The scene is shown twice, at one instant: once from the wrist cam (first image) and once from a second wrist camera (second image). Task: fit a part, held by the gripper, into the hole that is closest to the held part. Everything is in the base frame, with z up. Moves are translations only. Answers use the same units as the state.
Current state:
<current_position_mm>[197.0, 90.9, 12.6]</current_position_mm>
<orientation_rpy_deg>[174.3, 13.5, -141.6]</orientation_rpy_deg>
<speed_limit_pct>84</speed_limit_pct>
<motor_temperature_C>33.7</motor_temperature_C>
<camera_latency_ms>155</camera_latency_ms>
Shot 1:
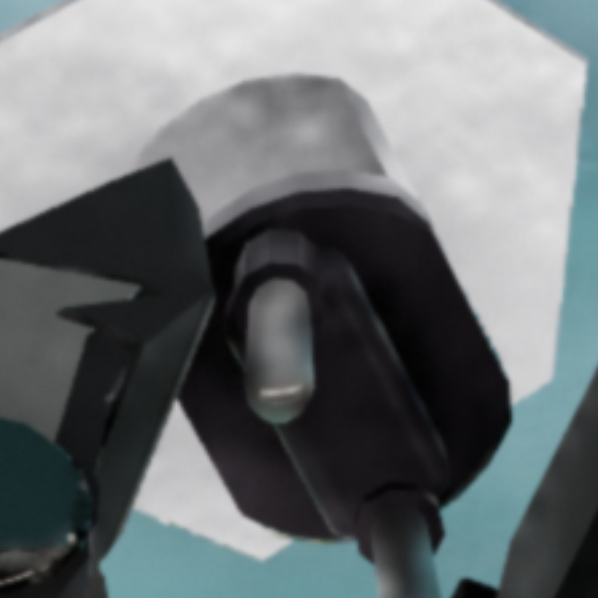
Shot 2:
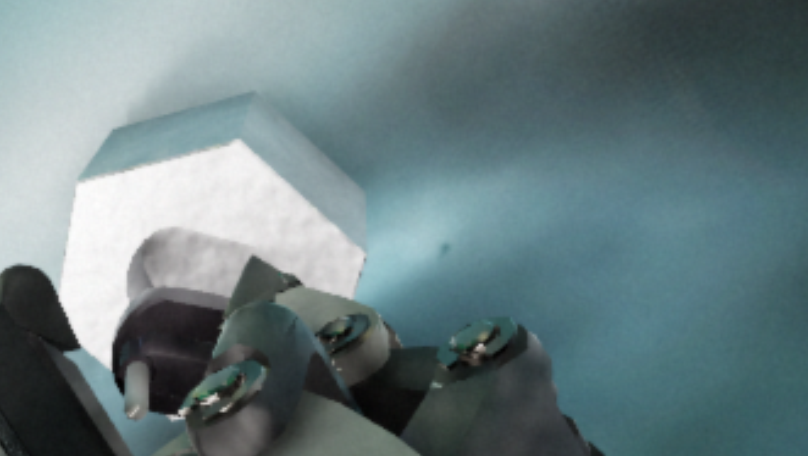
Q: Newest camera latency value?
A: 155 ms

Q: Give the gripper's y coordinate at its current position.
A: 90.9
